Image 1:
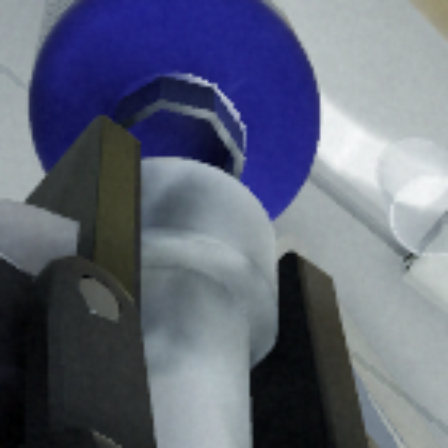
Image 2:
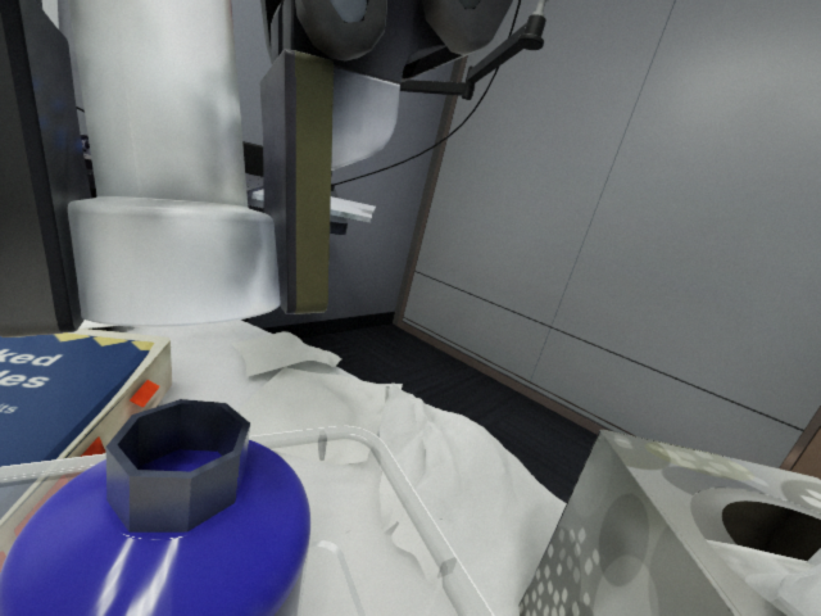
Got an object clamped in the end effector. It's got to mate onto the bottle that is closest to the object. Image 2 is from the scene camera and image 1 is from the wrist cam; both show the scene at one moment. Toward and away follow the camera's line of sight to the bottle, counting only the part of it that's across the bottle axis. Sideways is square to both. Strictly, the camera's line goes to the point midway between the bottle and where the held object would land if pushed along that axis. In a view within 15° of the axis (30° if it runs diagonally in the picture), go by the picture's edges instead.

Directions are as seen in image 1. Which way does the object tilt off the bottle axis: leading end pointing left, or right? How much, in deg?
1° right

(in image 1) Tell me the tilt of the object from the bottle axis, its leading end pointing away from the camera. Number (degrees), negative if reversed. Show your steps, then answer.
If it were straight, the object would be seen about 26° from end-on
It's seen about 38° from end-on
Its rear end leans 38 - 26 = 12° away from the camera, so its leading end points towards the camera
Final answer: -12

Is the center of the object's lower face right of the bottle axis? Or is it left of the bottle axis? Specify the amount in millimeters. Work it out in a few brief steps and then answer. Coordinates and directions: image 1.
Leading end at [172, 242], bottle at [172, 168]
Gap along the axis ≈ 25.8 mm
Pushed straight on, it lands at [176, 167]
Its miss has a component of 3.3 px right
Scale that way ≈ 6.39 px/mm
Offset = 3.3 / 6.39 = 0.5 mm
Final answer: 0.5 mm right

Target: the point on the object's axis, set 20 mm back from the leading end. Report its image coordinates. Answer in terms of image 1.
[163, 347]

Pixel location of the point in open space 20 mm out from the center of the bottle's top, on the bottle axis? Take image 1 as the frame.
[169, 224]

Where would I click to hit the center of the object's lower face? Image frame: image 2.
[191, 305]

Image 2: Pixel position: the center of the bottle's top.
[185, 433]

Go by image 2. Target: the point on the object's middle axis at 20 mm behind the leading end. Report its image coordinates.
[182, 177]

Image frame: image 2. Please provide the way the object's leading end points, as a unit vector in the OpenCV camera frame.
[-0.05, 0.98, 0.21]

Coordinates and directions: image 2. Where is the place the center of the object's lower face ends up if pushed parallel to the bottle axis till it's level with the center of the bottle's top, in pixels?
[183, 435]
